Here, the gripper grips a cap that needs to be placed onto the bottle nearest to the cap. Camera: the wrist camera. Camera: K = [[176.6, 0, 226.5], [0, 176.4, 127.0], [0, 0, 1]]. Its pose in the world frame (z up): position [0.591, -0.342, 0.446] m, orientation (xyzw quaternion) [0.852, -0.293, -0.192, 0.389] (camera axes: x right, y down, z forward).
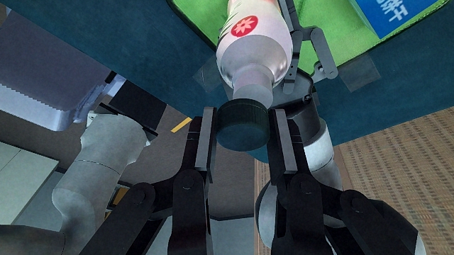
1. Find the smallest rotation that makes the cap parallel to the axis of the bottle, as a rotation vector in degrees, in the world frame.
[-5, -1, 0]
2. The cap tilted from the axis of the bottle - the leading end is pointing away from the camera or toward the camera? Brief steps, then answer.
If it were straight, the cap would be seen about 47° from end-on
It's seen about 51° from end-on
Its back end leans 51 - 47 = 4° away from the camera, so its leading end points toward the camera
Answer: toward
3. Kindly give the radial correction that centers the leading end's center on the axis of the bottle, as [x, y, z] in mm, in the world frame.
[4.4, -4.7, 0.0]
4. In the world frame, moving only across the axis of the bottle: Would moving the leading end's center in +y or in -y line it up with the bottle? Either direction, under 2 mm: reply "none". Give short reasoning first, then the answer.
Move right ≈ 6.3 mm, along [0.80, -0.60, 0.00]
Move away from the camera ≈ 1.1 mm, along [-0.60, -0.80, 0.00]
y: 6.3 × -0.6 + 1.1 × -0.8 = -4.7 mm
Answer: -y
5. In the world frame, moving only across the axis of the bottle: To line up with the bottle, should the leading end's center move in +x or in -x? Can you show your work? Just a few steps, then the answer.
Move right ≈ 6.3 mm, along [0.80, -0.60, 0.00]
Move away from the camera ≈ 1.1 mm, along [-0.60, -0.80, 0.00]
x: 6.3 × 0.8 + 1.1 × -0.6 = 4.4 mm
Answer: +x
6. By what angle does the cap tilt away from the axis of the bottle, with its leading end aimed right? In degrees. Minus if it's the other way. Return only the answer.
-4
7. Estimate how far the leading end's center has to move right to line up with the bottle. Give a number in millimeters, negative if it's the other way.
6.3
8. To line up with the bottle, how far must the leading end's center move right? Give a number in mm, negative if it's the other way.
6.3
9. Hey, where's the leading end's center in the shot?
[242, 115]
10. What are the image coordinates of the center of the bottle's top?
[252, 100]
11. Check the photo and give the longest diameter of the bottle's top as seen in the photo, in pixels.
40
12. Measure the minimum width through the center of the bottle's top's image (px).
30
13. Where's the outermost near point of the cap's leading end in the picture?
[242, 97]
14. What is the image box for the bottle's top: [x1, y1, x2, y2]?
[232, 84, 272, 114]
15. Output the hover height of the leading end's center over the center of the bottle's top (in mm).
15.4
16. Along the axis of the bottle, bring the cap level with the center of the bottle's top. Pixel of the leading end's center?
[243, 99]
